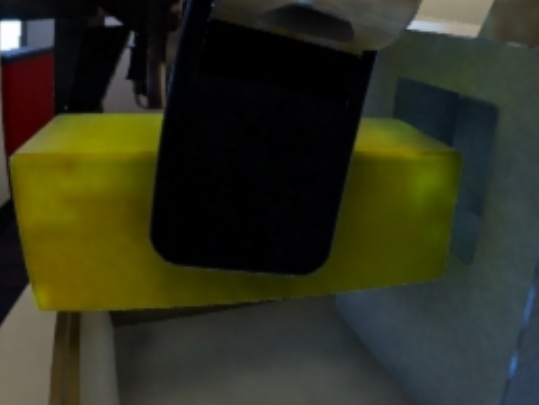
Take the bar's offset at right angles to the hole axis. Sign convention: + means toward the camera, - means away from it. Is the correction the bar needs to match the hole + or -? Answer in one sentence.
The correction is +.

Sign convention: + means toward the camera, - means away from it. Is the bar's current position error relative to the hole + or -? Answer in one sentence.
The error is -.

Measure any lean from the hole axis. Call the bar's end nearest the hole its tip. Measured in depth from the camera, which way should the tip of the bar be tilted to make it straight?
Away from the camera

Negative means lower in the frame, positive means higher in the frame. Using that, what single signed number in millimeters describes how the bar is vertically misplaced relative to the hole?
-4.9 mm

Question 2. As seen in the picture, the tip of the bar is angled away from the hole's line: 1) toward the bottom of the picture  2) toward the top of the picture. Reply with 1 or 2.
1

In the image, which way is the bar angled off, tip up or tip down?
Tip down

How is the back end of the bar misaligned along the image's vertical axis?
Tilted up
